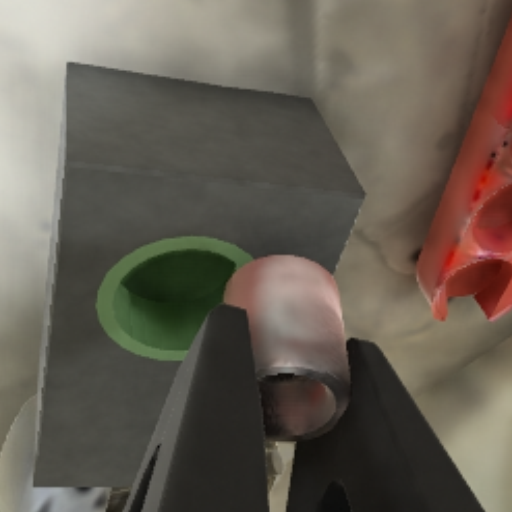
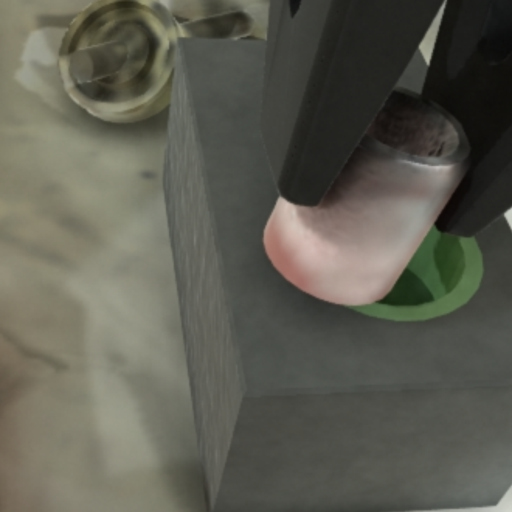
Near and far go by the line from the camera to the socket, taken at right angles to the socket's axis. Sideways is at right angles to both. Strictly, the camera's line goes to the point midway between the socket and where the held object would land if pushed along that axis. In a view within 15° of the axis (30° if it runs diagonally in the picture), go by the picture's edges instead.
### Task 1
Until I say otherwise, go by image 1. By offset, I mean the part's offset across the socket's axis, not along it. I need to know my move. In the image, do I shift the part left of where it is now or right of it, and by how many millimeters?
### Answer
Left of it, 12.0 mm
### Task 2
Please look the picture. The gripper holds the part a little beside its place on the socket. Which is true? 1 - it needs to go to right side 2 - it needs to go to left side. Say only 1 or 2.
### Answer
2
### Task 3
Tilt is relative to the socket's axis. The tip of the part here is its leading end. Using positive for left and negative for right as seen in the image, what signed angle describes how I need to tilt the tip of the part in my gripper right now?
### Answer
10°
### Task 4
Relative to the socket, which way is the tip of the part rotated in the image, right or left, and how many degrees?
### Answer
Right, 10 degrees
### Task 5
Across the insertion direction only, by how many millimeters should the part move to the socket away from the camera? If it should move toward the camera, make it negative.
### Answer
+2.8 mm
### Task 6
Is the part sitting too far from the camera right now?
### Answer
No
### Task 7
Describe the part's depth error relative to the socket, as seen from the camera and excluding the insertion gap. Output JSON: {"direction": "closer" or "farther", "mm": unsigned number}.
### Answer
{"direction": "closer", "mm": 2.8}
